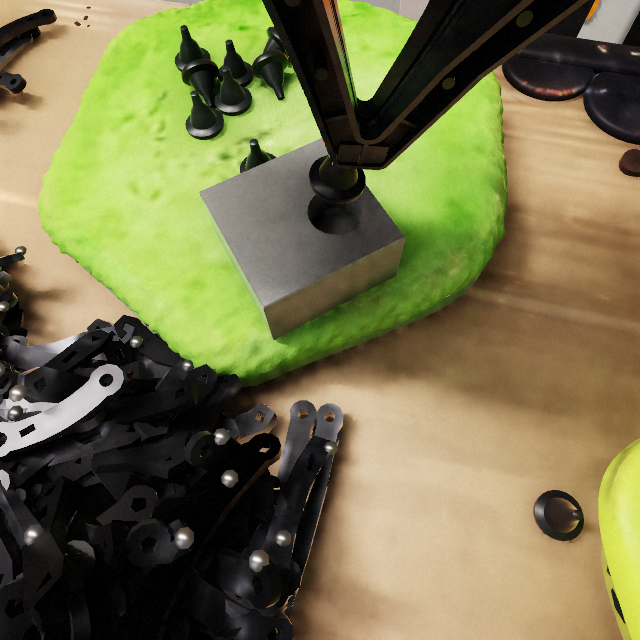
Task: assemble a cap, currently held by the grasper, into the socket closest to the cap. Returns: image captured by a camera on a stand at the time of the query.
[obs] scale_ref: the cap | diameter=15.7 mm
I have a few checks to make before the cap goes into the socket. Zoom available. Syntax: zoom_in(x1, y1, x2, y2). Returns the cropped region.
zoom_in(260, 150, 400, 290)
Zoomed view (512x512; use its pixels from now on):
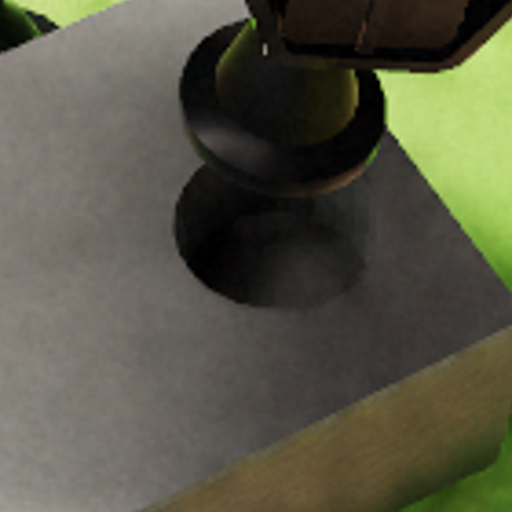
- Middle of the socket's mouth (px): (276, 221)
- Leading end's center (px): (278, 122)
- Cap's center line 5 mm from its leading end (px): (289, 76)
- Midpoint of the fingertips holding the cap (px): (348, 7)
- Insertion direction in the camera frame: [0.03, 0.40, 0.92]
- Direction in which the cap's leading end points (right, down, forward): [-0.13, 0.41, 0.90]
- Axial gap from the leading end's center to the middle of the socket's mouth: 15 mm
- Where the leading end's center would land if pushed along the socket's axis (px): (277, 236)
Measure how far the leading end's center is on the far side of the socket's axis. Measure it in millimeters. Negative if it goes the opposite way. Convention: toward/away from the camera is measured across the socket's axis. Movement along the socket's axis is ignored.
-2
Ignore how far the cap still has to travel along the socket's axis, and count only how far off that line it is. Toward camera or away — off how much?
2 mm toward the camera.
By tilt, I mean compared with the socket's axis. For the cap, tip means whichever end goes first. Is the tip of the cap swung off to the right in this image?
No.
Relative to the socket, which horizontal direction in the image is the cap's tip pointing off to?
Left
